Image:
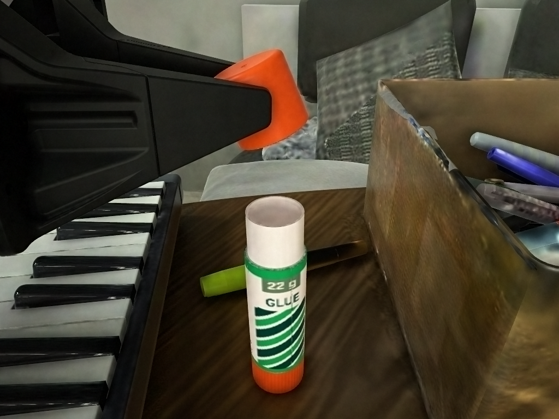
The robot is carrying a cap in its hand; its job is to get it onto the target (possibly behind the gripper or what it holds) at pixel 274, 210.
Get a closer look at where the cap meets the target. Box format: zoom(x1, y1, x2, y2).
zoom(180, 70, 440, 330)
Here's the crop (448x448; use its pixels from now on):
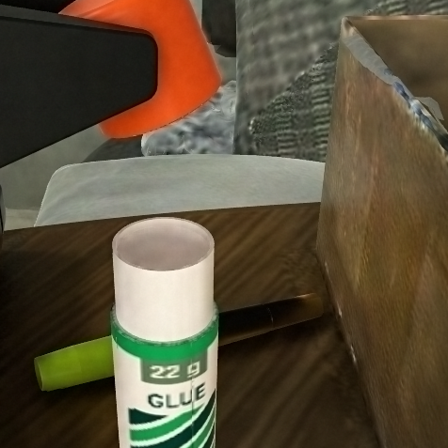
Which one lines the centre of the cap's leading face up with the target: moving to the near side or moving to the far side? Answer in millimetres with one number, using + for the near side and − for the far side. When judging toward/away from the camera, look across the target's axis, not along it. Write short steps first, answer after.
Leading end at x=161, y=104, target at x=163, y=242
Gap along the axis ≈ 33.4 mm
Pushed straight on, it lands at x=164, y=246
Its miss has a component of 4.4 px to the near side
Scale that way ≈ 2.39 px/mm
Offset = 4.4 / 2.39 = 1.8 mm
=> -1.8
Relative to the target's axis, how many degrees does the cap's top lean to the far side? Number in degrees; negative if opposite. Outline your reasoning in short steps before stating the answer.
If it were straight, the cap would be seen about 69° from end-on
It's seen about 72° from end-on
Its top leans 72 - 69 = 3° to the far side, so its leading end points to the near side
=> 3
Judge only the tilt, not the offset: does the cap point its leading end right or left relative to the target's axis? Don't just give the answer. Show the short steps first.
Leading end at x=161, y=104
20 mm back along its center line: x=118, y=9
If it were straight, that would be at x=159, y=0
The difference has a component of 41.4 px left
At about 5.45 px/mm, that's 41.4 / 5.45 = 7.6 mm
Its top leans asin(7.6 / 20) = 22° that way, so its leading end points right
=> Right
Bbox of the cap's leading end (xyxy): [102, 72, 222, 138]
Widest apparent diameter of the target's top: 103 px
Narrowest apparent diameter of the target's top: 54 px
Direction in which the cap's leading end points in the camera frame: [0.39, 0.80, 0.46]
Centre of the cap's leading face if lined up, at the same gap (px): x=160, y=101
